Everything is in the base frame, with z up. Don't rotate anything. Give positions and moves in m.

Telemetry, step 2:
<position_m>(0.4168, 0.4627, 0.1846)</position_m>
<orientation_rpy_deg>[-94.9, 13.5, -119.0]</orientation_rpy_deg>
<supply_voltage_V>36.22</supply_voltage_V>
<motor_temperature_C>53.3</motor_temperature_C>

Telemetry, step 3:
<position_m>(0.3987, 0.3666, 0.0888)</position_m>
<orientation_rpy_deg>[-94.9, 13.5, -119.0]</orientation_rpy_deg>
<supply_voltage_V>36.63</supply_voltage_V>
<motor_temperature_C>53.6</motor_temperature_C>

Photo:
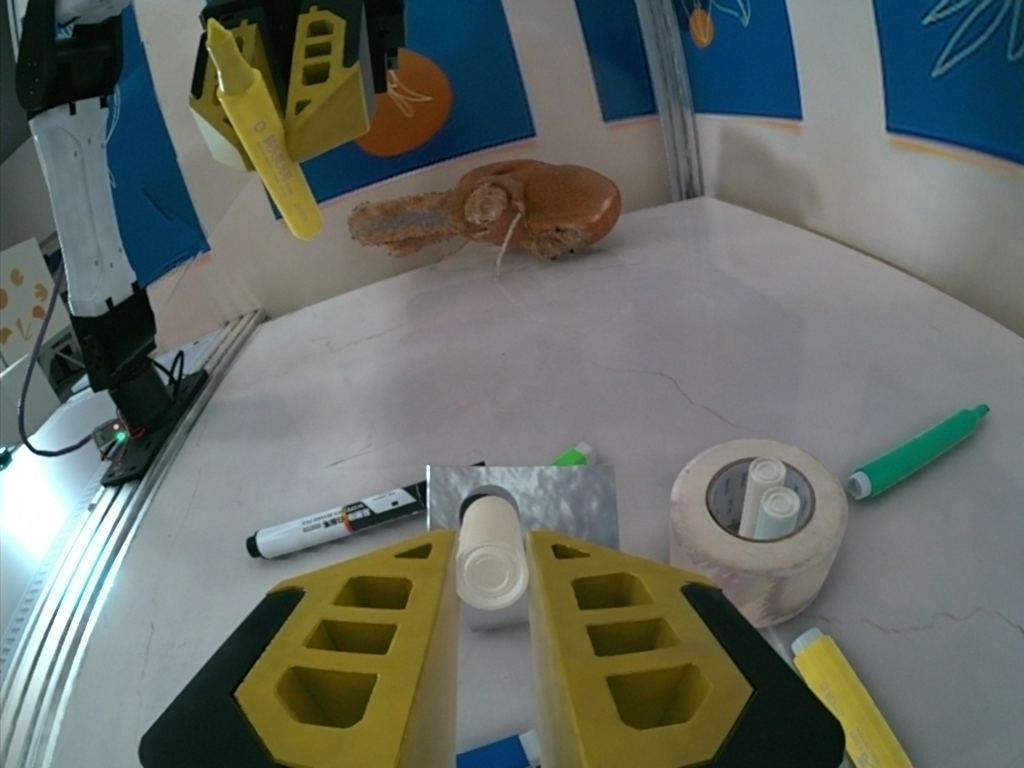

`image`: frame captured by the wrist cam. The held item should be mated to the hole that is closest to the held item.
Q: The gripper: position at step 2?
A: (0.4168, 0.4627, 0.1846)
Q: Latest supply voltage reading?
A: 36.63 V
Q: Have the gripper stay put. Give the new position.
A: (0.3987, 0.3666, 0.0888)
